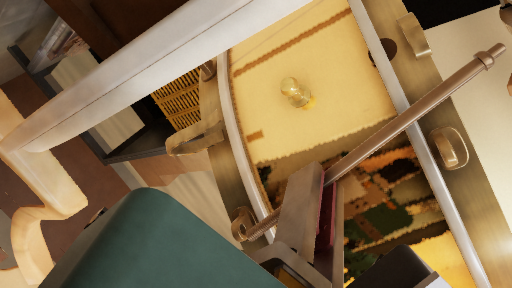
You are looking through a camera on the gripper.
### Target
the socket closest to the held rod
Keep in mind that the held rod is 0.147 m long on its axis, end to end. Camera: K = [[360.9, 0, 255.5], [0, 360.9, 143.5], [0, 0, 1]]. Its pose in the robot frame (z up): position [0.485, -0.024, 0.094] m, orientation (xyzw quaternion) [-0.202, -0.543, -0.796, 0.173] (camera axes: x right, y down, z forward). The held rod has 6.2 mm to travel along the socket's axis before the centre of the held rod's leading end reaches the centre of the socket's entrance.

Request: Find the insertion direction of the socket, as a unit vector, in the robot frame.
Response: [0.97, 0.25, 0.00]
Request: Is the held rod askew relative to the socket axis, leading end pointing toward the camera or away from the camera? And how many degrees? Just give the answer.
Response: 2° away
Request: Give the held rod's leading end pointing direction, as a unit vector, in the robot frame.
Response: [0.96, 0.13, 0.23]
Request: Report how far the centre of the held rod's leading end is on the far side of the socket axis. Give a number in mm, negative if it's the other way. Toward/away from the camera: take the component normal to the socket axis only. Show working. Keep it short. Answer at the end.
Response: Leading end at (248, 237), socket at (243, 229)
Gap along the axis ≈ 6.2 mm
Pushed straight in, it lands at (239, 240)
Its miss has a component of 7.5 px toward the camera
Scale that way ≈ 0.86 px/mm
Offset = 7.5 / 0.86 = 8.7 mm
=> -8.7
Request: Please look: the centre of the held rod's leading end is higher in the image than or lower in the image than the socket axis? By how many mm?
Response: 5.1 mm lower
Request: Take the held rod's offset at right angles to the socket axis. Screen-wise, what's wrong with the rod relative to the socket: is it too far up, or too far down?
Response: It's too far down on the screen.
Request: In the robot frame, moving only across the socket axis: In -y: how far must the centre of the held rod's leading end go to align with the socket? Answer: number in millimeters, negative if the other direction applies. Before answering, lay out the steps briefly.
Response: Move down in the image ≈ -5.1 mm, along [0.14, -0.54, 0.83]
Move away from the camera ≈ 8.7 mm, along [-0.20, 0.80, 0.56]
y: -5.1 × -0.54 + 8.7 × 0.8 = 9.7 mm
=> -9.7
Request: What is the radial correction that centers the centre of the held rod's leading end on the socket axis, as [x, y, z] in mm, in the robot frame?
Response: [-2.5, 9.7, 0.6]
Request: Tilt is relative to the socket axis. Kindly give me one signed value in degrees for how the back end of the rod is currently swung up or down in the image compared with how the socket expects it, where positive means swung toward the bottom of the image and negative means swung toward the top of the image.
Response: -15°
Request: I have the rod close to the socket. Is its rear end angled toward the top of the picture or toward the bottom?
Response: Top
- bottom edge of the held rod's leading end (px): (251, 242)
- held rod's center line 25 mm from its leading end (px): (282, 211)
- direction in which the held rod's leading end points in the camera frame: [-0.72, 0.62, 0.33]
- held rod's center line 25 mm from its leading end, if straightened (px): (289, 222)
